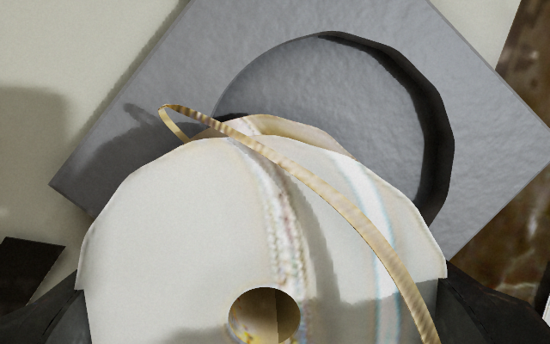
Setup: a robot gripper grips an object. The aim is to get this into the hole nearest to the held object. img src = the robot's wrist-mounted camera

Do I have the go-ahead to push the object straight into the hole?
Not yet. Shift the object 26.5 mm to the right and 14.1 mm toward the viewer. Then slide it straight in.

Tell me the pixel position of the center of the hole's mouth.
(329, 166)

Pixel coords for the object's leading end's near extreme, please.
(222, 120)

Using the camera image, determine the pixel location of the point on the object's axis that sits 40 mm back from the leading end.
(266, 310)

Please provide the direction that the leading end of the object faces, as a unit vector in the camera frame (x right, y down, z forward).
[-0.04, -0.23, 0.97]

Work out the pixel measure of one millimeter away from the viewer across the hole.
3.1

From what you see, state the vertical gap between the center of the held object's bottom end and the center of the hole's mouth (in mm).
3.4 mm

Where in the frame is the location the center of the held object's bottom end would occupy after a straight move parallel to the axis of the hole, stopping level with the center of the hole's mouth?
(264, 231)
